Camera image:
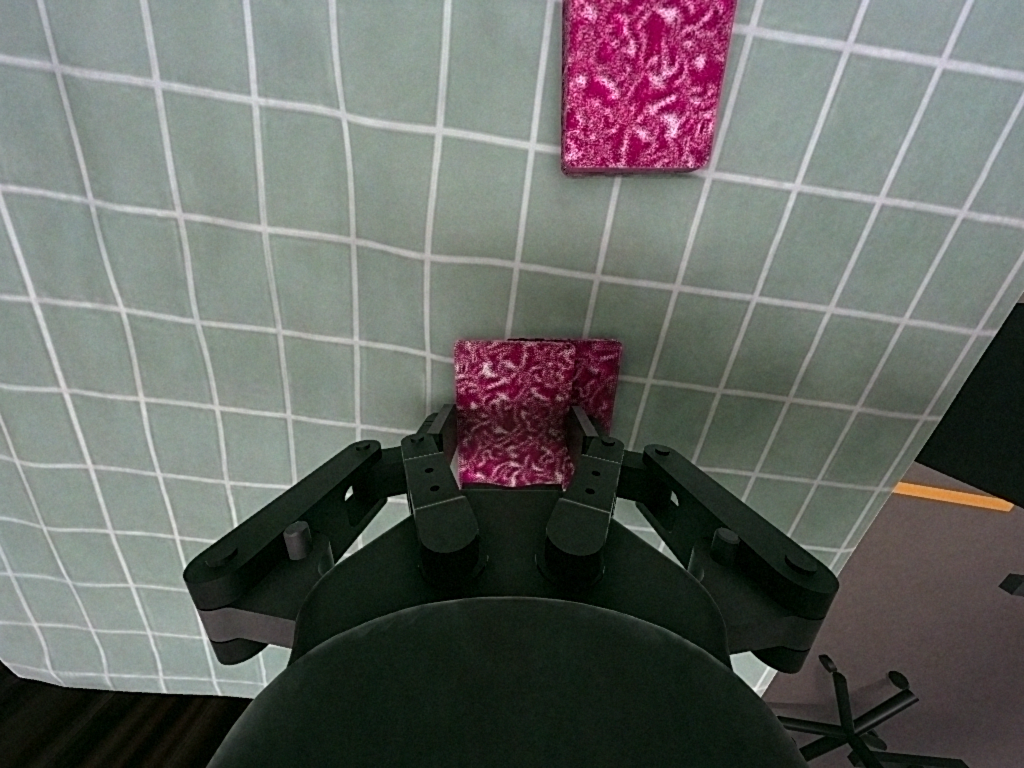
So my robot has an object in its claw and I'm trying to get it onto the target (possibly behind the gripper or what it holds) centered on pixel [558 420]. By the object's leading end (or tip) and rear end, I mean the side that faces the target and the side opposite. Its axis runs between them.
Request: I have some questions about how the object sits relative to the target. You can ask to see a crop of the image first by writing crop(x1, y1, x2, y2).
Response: crop(270, 180, 690, 600)
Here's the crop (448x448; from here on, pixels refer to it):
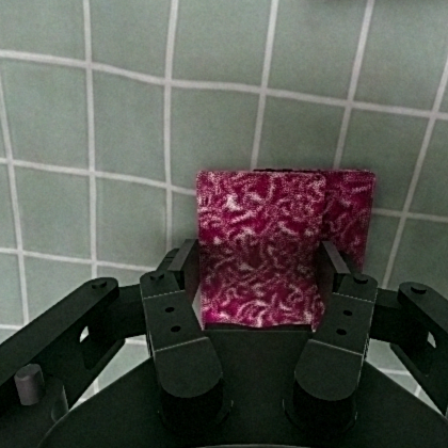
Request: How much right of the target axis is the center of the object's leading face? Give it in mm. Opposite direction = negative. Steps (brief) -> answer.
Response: Leading end at (258, 259), target at (307, 256)
Gap along the axis ≈ 3.6 mm
Pushed straight on, it lands at (258, 256)
Its miss has a component of 48.4 px left
Scale that way ≈ 1.97 px/mm
Offset = 48.4 / 1.97 = 24.6 mm
=> -24.6
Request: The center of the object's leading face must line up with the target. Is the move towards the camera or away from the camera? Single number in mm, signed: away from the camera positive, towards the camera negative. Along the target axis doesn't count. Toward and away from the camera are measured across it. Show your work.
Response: Leading end at (258, 259), target at (307, 256)
Gap along the axis ≈ 3.6 mm
Pushed straight on, it lands at (258, 256)
Its miss has a component of 8.1 px towards the camera
Scale that way ≈ 1.79 px/mm
Offset = 8.1 / 1.79 = 4.5 mm
=> +4.5
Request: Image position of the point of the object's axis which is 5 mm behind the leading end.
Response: (258, 264)
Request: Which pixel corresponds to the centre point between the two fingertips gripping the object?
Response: (258, 259)
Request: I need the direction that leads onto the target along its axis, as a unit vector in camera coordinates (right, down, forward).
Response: [0.00, -0.31, 0.95]
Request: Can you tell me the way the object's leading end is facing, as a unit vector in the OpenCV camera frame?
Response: [0.00, -0.29, 0.96]
